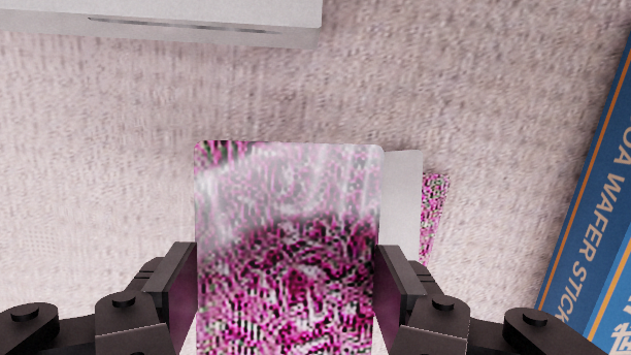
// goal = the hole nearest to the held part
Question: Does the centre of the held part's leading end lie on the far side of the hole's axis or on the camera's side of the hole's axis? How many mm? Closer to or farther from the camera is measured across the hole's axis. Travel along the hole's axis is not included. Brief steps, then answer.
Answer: Leading end at (290,142), hole at (187,26)
Gap along the axis ≈ 35.0 mm
Pushed straight in, it lands at (296,25)
Its miss has a component of 11.4 px towards the camera
Scale that way ≈ 1.02 px/mm
Offset = 11.4 / 1.02 = 11.2 mm
=> Camera's side, 11.2 mm
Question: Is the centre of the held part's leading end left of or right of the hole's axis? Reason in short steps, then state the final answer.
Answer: Leading end at (290,142), hole at (187,26)
Gap along the axis ≈ 35.0 mm
Pushed straight in, it lands at (296,25)
Its miss has a component of 108.5 px right
Scale that way ≈ 3.31 px/mm
Offset = 108.5 / 3.31 = 32.8 mm
=> Right
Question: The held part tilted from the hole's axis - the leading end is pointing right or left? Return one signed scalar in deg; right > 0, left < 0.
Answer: -3
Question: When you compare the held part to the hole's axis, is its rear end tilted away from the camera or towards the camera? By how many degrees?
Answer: Away, 13°
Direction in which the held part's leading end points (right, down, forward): [0.03, -0.98, -0.20]
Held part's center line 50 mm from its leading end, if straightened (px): (281,310)
